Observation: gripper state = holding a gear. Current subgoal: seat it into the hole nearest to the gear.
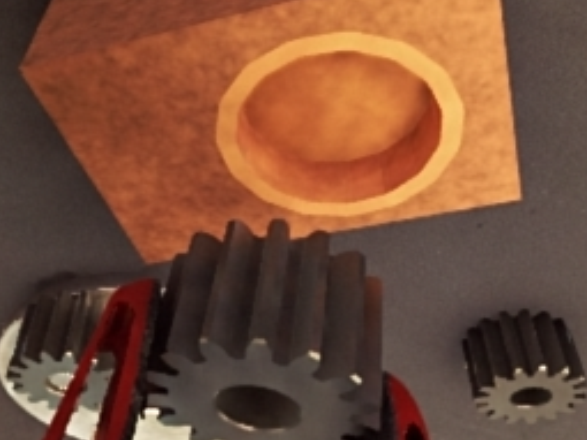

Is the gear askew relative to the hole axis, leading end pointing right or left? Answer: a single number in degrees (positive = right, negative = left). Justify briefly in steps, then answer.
Leading end at (276, 288)
20 mm back along its center line: (261, 380)
If it were straight, that would be at (274, 382)
The difference has a component of 12.7 px left
At about 5.6 px/mm, that's 12.7 / 5.6 = 2.3 mm
Its rear end leans asin(2.3 / 20) = 7° that way, so its leading end points right
So: 7
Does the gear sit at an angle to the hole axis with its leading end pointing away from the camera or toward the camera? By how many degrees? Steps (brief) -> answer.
Leading end at (276, 288)
20 mm back along its center line: (261, 380)
If it were straight, that would be at (274, 382)
The difference has a component of 0.9 px toward the camera
At about 2.9 px/mm, that's 0.9 / 2.9 = 0.3 mm
Its rear end leans asin(0.3 / 20) = 1° that way, so its leading end points away from the camera
So: away, 1°
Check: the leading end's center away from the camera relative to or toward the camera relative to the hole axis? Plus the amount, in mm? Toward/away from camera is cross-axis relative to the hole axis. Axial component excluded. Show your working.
Leading end at (276, 288), hole at (338, 134)
Gap along the axis ≈ 37.2 mm
Pushed straight in, it lands at (277, 157)
Its miss has a component of 21.7 px away from the camera
Scale that way ≈ 3.09 px/mm
Offset = 21.7 / 3.09 = 7.0 mm
So: away, 7.0 mm
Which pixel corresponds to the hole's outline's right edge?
(443, 131)
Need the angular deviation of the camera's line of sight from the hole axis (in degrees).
43°
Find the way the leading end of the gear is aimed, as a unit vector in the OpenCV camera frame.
[0.15, -0.64, 0.76]
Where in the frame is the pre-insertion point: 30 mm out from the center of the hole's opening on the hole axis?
(346, 235)
